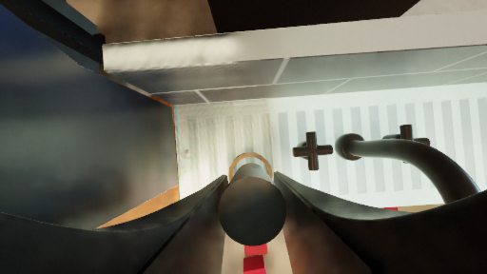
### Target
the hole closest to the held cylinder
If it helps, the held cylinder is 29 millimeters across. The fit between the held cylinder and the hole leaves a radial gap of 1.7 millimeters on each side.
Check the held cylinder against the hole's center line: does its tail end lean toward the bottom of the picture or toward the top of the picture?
Up

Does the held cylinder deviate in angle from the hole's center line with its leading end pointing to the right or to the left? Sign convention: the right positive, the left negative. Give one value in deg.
2

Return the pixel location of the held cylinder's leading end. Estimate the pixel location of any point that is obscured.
[251, 179]

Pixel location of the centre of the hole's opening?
[250, 174]

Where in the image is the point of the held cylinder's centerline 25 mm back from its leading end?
[251, 184]

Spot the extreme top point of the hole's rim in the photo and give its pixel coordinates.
[250, 157]

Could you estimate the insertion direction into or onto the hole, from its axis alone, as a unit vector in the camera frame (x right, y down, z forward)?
[0.00, 0.02, 1.00]

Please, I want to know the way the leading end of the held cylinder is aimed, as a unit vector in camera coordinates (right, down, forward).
[0.03, 0.07, 1.00]

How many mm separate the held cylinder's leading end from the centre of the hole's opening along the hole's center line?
Hard to tell when looking along the axis: about 0 to 14 mm. A look from the side would help.

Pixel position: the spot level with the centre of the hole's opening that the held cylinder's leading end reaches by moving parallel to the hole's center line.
[250, 177]
